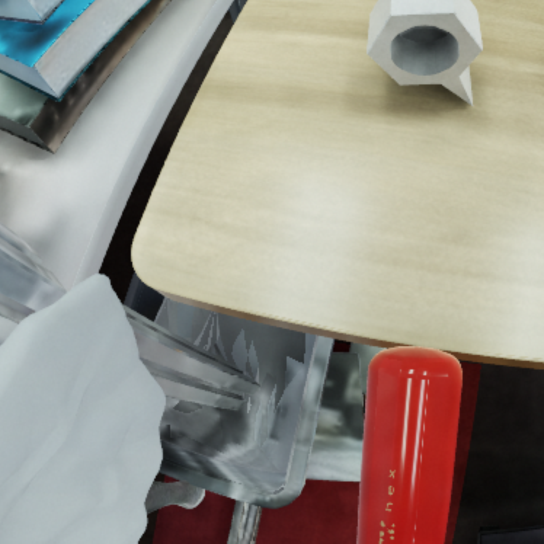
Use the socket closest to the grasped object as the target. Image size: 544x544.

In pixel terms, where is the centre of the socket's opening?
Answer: (424, 51)

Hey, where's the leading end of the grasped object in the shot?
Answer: (417, 346)

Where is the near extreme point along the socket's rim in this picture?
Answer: (424, 25)

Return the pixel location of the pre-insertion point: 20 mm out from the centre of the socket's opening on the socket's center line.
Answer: (425, 86)

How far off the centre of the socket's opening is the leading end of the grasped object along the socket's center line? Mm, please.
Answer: 120.0 mm

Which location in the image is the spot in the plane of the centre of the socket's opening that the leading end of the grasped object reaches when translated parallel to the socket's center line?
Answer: (417, 51)

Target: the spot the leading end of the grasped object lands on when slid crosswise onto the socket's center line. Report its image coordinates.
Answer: (427, 347)

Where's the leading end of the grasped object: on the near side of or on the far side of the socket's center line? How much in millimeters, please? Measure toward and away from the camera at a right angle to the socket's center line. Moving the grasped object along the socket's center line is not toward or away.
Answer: 0.3 mm to the near side

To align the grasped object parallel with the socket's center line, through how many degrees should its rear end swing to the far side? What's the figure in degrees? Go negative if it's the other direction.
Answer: -15

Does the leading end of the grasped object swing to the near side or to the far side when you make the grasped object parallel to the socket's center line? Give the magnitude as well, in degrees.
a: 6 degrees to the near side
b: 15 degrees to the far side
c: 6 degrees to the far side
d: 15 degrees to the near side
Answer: b

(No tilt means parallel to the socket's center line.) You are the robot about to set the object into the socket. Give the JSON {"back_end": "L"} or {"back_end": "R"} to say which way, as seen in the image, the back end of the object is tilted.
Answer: {"back_end": "L"}

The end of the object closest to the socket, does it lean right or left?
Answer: It leans right.
